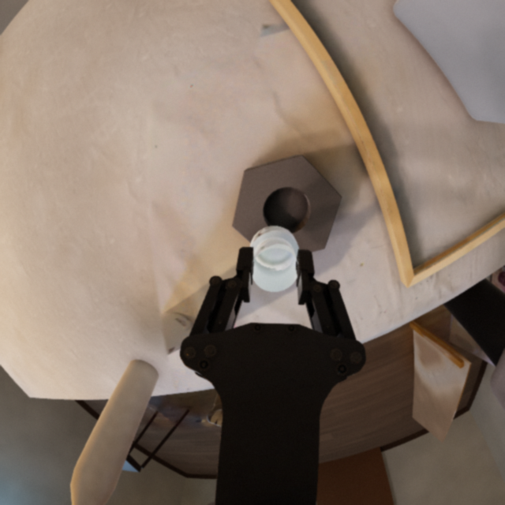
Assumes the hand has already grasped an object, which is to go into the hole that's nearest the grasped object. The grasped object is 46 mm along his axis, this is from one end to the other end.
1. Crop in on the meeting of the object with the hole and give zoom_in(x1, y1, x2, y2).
zoom_in(210, 170, 390, 350)
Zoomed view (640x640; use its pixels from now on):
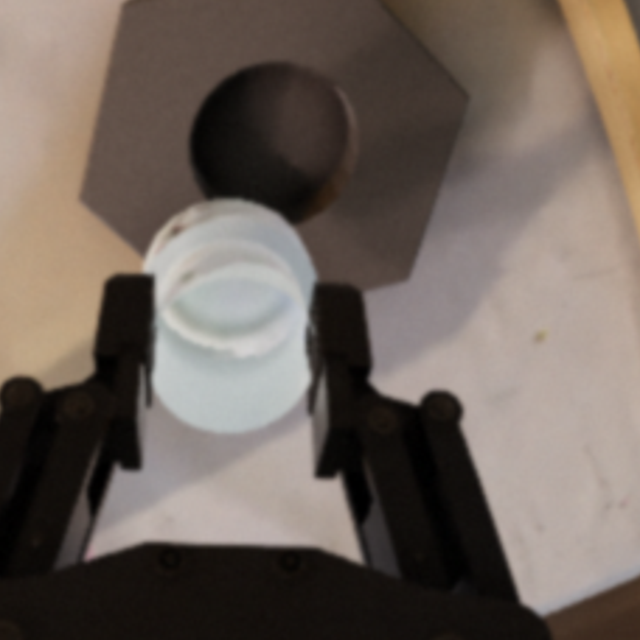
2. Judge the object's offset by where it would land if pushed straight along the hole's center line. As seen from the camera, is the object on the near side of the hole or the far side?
far
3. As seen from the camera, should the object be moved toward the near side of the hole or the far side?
near
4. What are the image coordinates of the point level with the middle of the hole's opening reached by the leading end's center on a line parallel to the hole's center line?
(223, 236)
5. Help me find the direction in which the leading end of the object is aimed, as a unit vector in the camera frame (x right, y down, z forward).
[0.06, -0.33, 0.94]
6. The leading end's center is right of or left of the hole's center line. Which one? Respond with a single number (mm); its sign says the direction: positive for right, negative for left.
-16.8
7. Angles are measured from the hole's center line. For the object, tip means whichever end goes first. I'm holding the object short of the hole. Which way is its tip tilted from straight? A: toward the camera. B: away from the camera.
B
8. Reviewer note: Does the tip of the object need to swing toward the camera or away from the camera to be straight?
The tip needs to swing 3° toward the camera.
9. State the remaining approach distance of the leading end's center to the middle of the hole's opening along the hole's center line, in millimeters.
Hard to tell when looking along the axis: roughly 22 to 45 mm. A side view would settle it.
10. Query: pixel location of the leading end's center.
(226, 279)
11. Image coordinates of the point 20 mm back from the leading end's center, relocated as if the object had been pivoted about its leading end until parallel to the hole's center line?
(228, 315)
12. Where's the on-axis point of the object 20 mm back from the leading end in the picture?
(227, 310)
